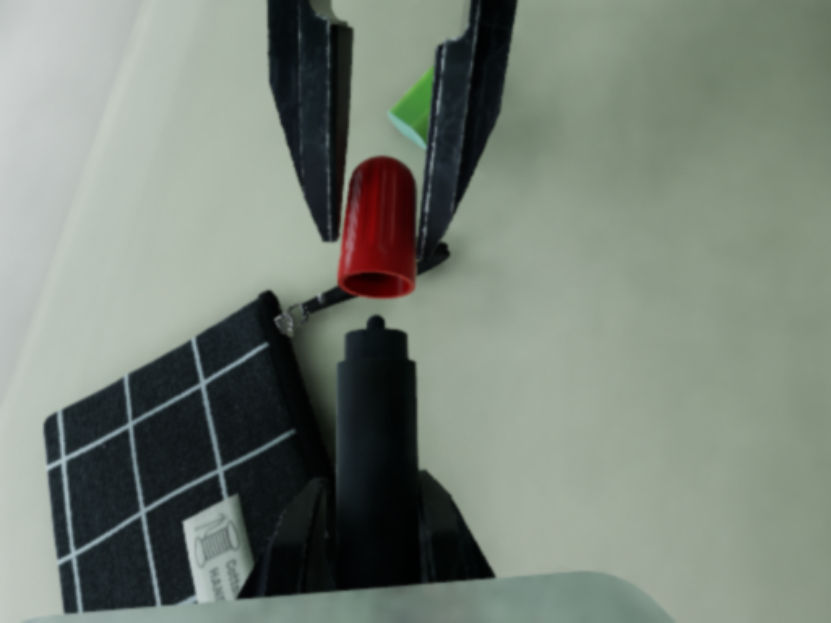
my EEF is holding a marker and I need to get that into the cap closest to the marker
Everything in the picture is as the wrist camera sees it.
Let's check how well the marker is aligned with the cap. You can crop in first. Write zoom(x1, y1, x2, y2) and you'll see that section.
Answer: zoom(90, 210, 500, 620)
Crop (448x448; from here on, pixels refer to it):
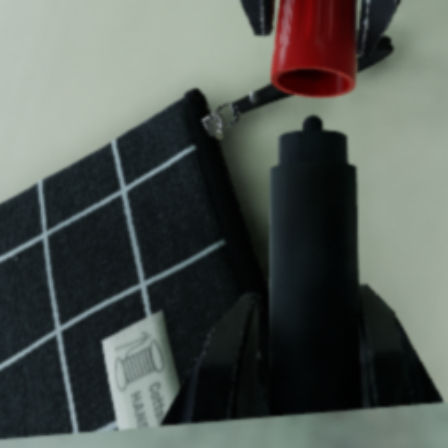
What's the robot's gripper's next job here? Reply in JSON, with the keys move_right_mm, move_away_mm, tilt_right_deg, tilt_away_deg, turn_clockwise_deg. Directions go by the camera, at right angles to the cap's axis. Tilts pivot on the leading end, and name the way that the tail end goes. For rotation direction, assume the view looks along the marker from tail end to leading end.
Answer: {"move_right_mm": -0.3, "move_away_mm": -0.1, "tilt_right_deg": -4, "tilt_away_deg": -3, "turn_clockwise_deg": 0}
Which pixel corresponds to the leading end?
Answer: (312, 115)
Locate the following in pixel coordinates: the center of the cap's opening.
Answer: (313, 83)
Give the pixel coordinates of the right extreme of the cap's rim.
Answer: (349, 85)
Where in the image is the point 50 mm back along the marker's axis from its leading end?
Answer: (315, 354)
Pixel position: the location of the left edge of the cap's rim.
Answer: (276, 80)
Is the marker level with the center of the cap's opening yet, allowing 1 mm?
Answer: no
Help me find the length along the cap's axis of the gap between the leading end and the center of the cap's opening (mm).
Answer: 7.7 mm
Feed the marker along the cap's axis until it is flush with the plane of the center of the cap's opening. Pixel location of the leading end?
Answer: (314, 83)
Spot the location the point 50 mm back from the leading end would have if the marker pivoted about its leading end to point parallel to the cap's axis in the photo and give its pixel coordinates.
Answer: (297, 355)
